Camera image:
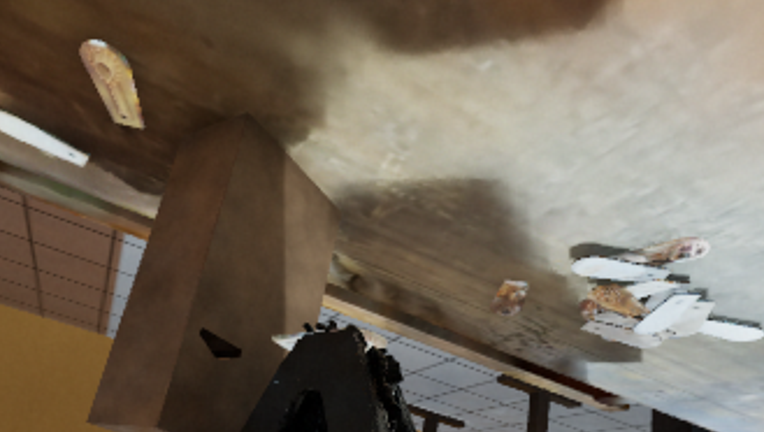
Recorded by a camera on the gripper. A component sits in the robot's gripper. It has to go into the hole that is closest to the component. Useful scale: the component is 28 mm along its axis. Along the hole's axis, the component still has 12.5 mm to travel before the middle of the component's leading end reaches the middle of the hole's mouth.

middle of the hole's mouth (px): (220, 348)
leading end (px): (282, 344)
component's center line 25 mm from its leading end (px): (371, 340)
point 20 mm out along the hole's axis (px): (283, 345)
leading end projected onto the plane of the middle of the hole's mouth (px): (244, 346)

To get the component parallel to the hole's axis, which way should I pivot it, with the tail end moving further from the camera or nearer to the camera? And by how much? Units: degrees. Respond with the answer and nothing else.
0 degrees

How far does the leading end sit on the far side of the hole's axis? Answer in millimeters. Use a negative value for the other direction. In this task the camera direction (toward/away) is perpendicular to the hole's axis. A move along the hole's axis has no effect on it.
8.6

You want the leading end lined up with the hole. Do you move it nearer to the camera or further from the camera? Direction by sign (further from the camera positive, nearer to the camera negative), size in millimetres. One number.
-8.6
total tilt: 0 degrees
